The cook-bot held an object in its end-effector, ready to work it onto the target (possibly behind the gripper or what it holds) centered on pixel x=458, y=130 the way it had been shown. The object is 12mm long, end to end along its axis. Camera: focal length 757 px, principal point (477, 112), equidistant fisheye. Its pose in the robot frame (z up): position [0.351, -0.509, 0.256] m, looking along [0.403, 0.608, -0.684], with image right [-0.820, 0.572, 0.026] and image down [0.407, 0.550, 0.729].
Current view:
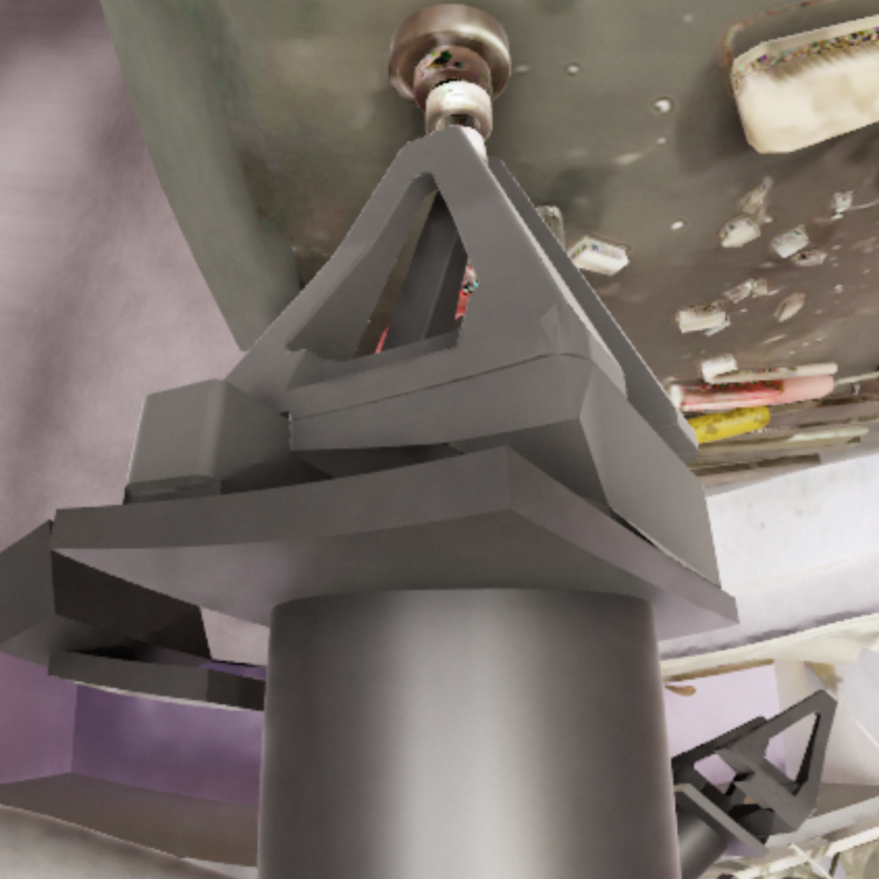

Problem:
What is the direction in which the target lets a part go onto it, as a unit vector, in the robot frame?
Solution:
[0.00, 0.00, -1.00]
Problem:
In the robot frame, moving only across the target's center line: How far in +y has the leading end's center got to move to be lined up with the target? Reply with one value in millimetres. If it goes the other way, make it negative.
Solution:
2
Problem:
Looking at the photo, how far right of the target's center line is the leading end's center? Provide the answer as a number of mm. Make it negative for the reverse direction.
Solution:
0
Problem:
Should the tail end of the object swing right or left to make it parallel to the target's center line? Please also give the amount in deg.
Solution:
Left, 3 degrees
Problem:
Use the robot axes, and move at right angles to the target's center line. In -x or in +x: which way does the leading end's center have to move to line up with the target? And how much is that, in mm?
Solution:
+x, 2 mm
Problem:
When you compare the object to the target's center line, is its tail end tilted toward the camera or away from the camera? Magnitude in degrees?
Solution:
Toward, 7 degrees
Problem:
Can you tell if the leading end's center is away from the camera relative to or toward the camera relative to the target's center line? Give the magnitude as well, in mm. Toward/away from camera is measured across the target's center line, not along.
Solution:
Toward, 3 mm
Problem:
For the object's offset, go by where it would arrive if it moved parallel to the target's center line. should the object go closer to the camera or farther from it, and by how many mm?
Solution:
farther from the camera, 3 mm
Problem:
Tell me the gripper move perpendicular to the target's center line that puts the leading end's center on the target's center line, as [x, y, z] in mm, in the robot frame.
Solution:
[1.7, 2.4, 0.0]
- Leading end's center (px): (458, 142)
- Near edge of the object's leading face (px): (458, 123)
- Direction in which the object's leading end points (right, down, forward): [-0.08, -0.64, 0.76]
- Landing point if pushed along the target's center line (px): (458, 121)
